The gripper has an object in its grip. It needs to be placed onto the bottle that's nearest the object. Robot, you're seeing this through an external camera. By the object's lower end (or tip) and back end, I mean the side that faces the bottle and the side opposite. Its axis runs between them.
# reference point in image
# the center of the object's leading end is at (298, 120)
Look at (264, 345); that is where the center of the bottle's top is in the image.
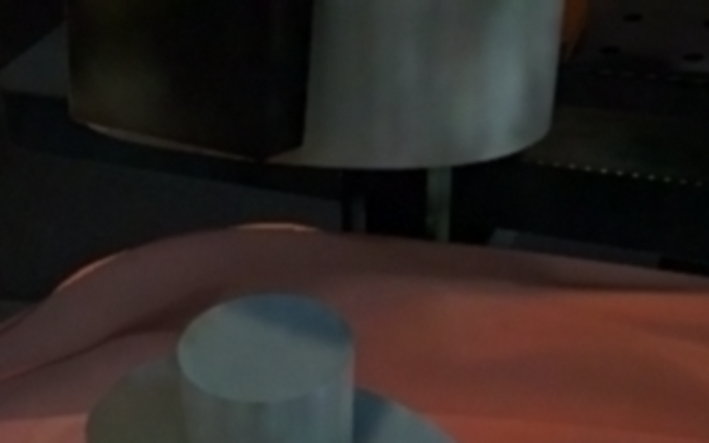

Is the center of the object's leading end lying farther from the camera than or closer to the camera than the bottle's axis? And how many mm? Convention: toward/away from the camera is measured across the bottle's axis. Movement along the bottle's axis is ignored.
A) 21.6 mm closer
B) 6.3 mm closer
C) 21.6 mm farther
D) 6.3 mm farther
D
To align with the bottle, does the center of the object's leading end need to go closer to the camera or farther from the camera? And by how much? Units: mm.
closer, 6.3 mm
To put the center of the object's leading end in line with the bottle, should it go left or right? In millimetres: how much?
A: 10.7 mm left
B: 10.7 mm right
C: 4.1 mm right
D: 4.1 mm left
D
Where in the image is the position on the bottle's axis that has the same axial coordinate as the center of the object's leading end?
(255, 158)
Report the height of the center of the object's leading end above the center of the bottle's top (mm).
21.1 mm
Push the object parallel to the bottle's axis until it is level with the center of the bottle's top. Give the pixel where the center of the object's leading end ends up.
(302, 306)
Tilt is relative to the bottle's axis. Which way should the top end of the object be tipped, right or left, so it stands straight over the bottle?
It should be tipped left.
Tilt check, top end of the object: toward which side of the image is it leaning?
Right
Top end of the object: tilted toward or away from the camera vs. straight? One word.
away
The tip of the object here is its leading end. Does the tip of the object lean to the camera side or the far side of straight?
It leans to the camera side, by 15°.
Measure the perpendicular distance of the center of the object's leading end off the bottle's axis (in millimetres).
7.5 mm
